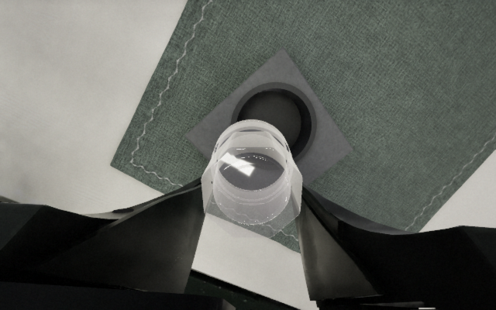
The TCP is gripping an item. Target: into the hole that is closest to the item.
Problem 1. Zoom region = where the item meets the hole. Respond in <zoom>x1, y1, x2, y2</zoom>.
<zoom>100, 50, 350, 300</zoom>
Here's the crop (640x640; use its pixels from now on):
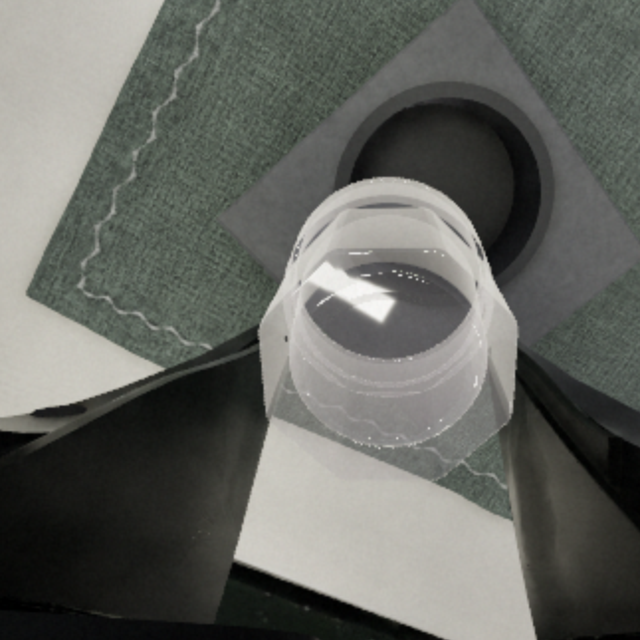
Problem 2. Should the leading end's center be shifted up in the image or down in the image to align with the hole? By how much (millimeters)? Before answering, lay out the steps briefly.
Leading end at (387, 274), hole at (445, 201)
Gap along the axis ≈ 4.9 mm
Pushed straight in, it lands at (386, 271)
Its miss has a component of 69.5 px down in the image
Scale that way ≈ 2.26 px/mm
Offset = 69.5 / 2.26 = 30.8 mm
Answer: 30.8 mm up
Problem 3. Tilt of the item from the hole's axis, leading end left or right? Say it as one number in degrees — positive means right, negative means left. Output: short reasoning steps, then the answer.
Leading end at (387, 274)
50 mm back along its center line: (387, 316)
If it were straight, that would be at (402, 317)
The difference has a component of 14.4 px left
At about 3.04 px/mm, that's 14.4 / 3.04 = 4.7 mm
Its rear end leans asin(4.7 / 50) = 5° that way, so its leading end points right
Answer: 5
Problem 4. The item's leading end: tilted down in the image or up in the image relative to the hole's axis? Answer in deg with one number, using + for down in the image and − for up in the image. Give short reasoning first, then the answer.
Leading end at (387, 274)
50 mm back along its center line: (387, 316)
If it were straight, that would be at (402, 317)
The difference has a component of 1.4 px up in the image
At about 2.87 px/mm, that's 1.4 / 2.87 = 0.5 mm
Its rear end leans asin(0.5 / 50) = 1° that way, so its leading end points down in the image
Answer: 1
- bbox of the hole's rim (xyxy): [348, 98, 540, 294]
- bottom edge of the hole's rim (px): (442, 294)
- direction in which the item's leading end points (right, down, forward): [0.02, -0.26, 0.97]
